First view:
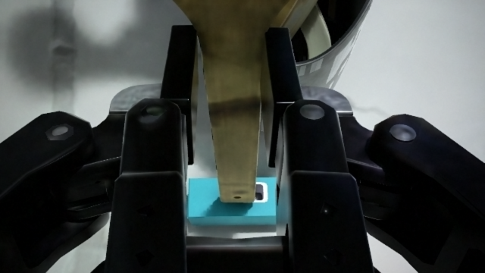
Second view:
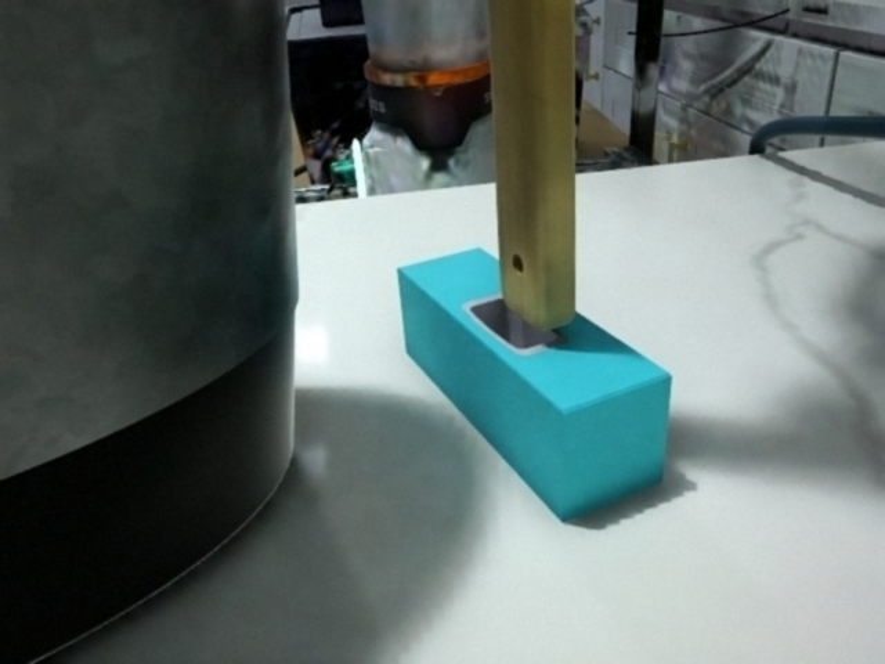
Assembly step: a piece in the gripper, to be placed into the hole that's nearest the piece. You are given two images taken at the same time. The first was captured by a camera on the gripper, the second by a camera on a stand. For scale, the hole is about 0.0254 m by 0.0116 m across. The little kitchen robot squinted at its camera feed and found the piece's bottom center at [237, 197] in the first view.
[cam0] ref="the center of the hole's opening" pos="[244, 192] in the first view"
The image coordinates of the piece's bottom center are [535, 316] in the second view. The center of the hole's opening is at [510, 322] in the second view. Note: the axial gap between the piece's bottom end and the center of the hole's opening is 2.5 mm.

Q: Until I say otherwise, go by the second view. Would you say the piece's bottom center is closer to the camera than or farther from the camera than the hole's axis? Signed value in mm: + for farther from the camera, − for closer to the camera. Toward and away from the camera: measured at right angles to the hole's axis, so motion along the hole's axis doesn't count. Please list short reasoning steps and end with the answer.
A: The second view: bottom at [535, 316], hole at [510, 322]
The first view: bottom at [237, 197], hole at [244, 192]
Let g be the gap along the axis, d the offset away from the second view's camera, and s the offset to the right in the second view
s ≈ 5.8 mm
In the second view it looks 1.3 mm out along the axis: 0.88 g + 0.47 d - 0.01 s = 1.3
In the first view it looks -4.6 mm across the axis (right is positive): 0.86 d - 0.51 s = -4.6
Solving: g = 2.6 mm, d = -1.9 mm
Answer: -1.9
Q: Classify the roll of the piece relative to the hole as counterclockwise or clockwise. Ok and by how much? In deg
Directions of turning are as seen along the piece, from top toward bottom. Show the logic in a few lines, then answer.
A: Across its bottom, its midline runs from [519, 320] to [550, 311]
Matched to the hole, that would run from [520, 320] to [550, 311]
So it's rolled about 1° clockwise
Answer: Clockwise, 1 deg
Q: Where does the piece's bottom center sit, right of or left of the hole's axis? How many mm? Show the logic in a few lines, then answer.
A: Bottom at [535, 316], hole at [510, 322]
Gap along the axis ≈ 2.5 mm
Pushed straight in, it lands at [535, 325]
Its miss has a component of 24.4 px right
Scale that way ≈ 4.24 px/mm
Offset = 24.4 / 4.24 = 5.8 mm
Answer: Right, 5.8 mm
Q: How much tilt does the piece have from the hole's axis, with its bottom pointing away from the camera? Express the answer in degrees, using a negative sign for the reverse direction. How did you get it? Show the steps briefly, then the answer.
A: If it were straight, the piece would be seen about 62° from end-on
It's seen about 63° from end-on
Its top leans 63 - 62 = 1° farther from the camera, so its bottom points closer to the camera
Answer: -1
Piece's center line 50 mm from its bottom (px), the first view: [237, 173]
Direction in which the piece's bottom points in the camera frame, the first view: [0.00, 0.38, 0.93]
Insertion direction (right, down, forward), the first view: [0.01, 0.37, 0.93]
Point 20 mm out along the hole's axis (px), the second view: [508, 244]
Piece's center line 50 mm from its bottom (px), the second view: [527, 96]
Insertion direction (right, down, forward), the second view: [0.07, 0.88, 0.48]
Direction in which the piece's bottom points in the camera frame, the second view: [0.09, 0.88, 0.47]
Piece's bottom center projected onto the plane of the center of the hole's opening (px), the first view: [237, 198]
